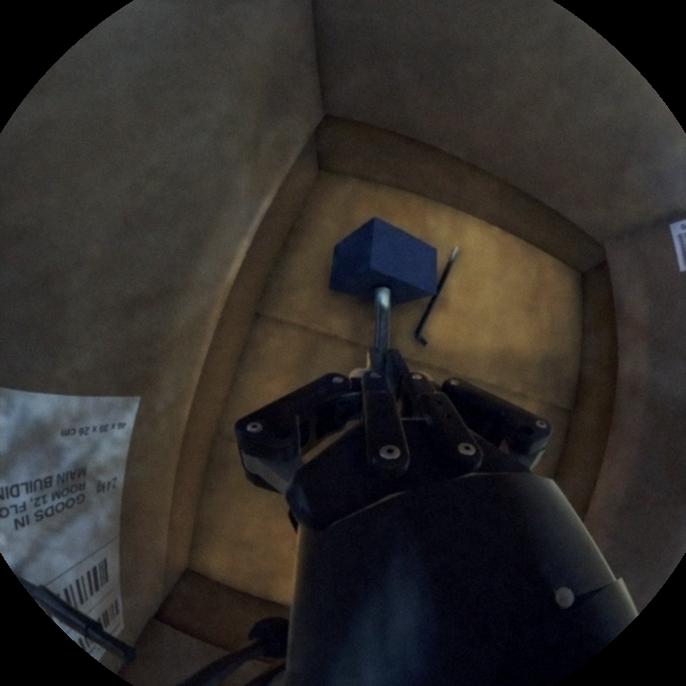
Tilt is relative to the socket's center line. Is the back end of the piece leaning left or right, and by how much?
Right, 4°
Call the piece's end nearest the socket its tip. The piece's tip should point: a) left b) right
b
